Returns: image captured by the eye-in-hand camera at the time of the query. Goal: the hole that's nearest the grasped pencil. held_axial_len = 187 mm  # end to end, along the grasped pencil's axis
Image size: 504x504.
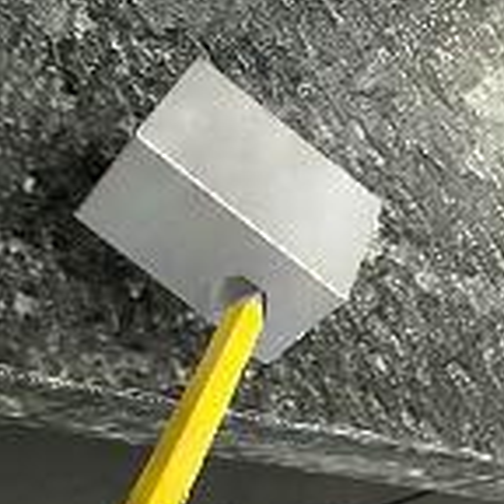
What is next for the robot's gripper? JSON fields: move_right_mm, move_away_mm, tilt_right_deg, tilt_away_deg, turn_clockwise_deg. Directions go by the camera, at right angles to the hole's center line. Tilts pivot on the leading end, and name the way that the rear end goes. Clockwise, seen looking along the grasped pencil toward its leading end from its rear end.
{"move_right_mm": -2.7, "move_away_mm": 6.4, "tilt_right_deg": 0, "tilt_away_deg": 10, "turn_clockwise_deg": 0}
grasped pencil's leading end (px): [257, 291]
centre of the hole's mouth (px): [238, 300]
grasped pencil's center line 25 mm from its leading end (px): [225, 357]
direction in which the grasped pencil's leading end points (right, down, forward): [0.32, -0.41, 0.85]
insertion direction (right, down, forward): [0.38, -0.55, 0.75]
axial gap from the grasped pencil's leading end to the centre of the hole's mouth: 2 mm
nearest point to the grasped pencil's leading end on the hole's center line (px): [235, 305]
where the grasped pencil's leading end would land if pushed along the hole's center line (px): [260, 285]
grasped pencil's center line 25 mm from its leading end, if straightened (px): [217, 373]
